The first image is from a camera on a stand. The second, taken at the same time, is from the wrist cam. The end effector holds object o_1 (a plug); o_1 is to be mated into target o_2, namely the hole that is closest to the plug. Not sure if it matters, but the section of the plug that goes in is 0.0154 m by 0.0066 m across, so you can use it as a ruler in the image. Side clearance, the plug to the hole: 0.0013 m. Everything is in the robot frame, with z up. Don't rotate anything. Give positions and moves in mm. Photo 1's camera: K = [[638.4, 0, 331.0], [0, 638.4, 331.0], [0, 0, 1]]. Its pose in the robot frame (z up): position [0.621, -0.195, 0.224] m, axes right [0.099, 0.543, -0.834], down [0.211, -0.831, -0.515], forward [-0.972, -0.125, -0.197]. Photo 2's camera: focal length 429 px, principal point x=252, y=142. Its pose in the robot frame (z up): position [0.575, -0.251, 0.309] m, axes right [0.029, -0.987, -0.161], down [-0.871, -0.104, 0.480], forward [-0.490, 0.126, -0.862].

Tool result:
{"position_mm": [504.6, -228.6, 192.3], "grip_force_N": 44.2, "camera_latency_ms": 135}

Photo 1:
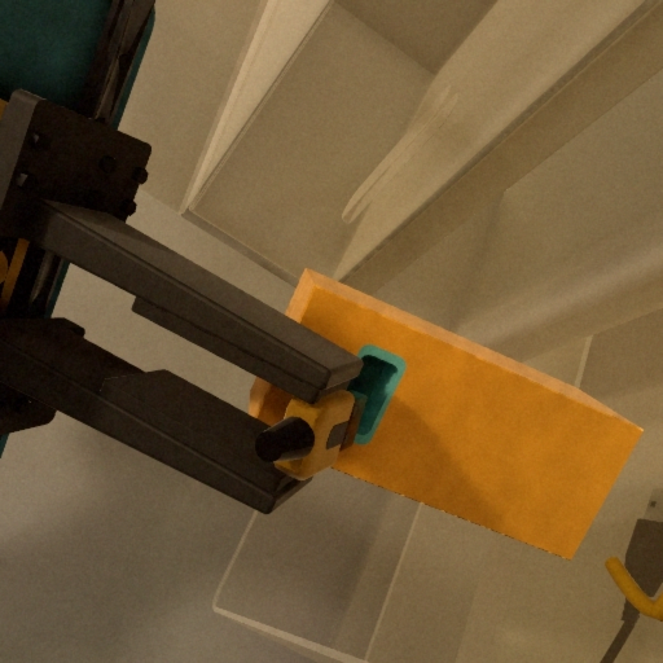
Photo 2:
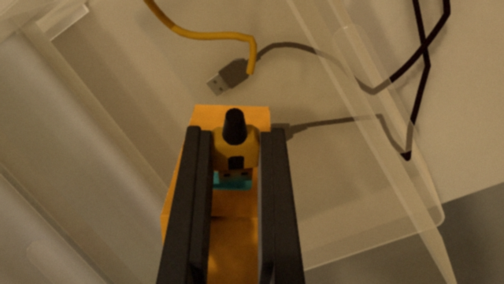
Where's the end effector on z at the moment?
192.3

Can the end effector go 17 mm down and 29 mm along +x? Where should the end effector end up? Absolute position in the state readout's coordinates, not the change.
[533.6, -228.6, 175.3]
